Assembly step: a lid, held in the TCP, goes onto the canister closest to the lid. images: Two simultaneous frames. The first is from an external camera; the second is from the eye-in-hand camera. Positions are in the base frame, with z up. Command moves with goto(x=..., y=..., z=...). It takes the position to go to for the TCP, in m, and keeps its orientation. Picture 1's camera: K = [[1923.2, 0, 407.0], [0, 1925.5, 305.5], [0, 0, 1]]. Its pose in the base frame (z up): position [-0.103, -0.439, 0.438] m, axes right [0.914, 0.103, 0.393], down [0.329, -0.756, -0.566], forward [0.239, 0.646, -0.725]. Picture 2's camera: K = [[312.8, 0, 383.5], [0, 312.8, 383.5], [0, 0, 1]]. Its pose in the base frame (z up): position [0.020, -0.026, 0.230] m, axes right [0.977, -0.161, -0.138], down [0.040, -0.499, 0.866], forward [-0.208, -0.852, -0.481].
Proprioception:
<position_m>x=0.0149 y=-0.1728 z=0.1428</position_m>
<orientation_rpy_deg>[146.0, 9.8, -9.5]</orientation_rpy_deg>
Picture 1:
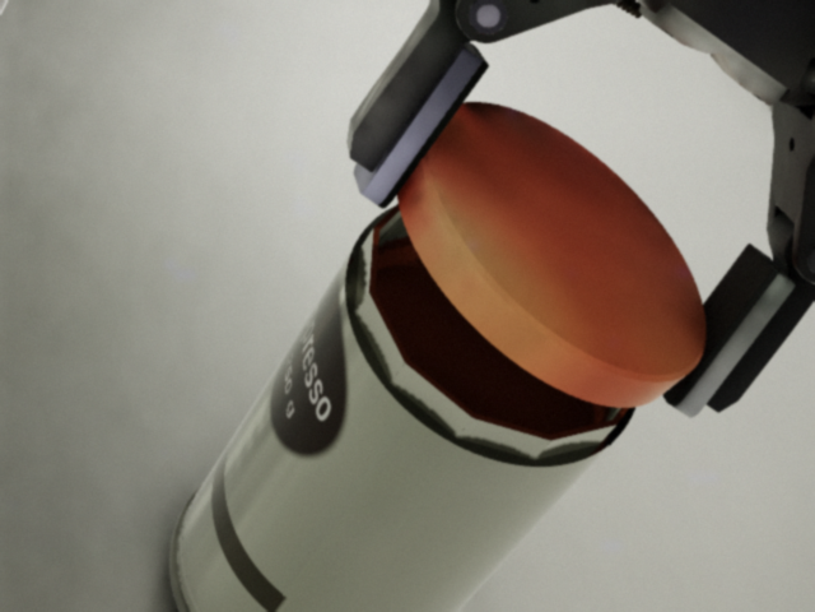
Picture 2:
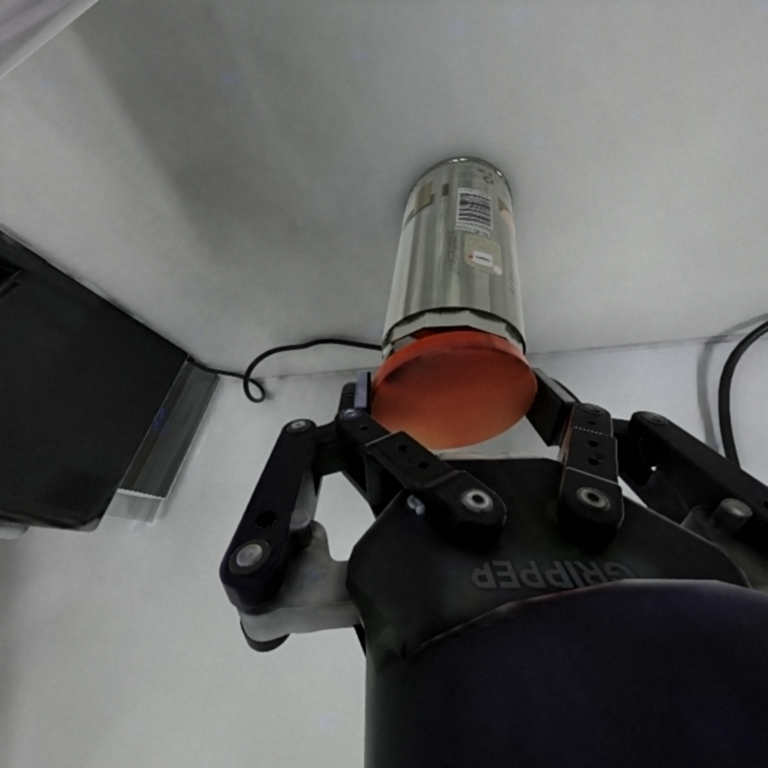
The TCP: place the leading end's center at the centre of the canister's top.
goto(x=0.0152, y=-0.1733, z=0.1292)
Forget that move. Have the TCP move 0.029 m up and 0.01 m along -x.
goto(x=0.0049, y=-0.1728, z=0.1718)
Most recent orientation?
[146.0, 9.8, -9.5]
